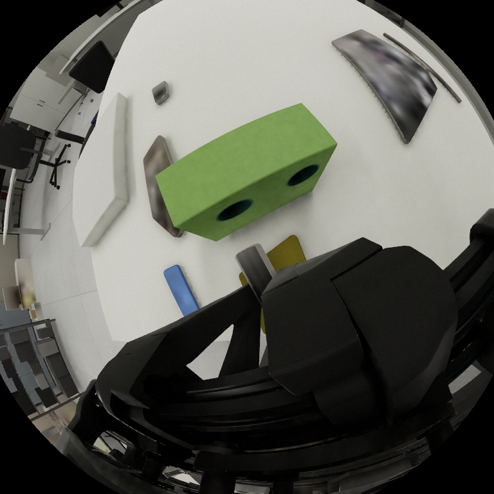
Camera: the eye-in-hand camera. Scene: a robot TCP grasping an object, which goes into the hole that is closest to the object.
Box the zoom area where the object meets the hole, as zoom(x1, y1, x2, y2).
zoom(160, 140, 310, 290)
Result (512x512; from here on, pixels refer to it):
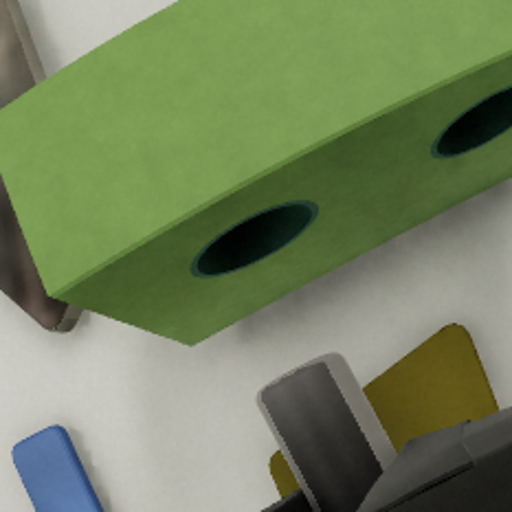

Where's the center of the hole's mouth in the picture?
(255, 240)

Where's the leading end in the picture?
(295, 371)

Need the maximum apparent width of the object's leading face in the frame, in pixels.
99

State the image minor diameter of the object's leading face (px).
8

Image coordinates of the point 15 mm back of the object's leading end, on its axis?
(339, 453)

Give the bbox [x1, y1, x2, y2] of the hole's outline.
[197, 204, 311, 274]

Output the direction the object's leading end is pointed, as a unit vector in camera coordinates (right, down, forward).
[-0.47, -0.88, 0.09]

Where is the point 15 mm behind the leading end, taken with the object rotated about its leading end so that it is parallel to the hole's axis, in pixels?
(338, 454)

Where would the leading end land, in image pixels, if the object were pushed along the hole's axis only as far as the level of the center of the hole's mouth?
(233, 252)

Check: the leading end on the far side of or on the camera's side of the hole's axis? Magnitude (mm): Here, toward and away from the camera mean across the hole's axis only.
0.2 mm to the far side

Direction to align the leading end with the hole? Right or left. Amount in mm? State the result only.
4.1 mm right
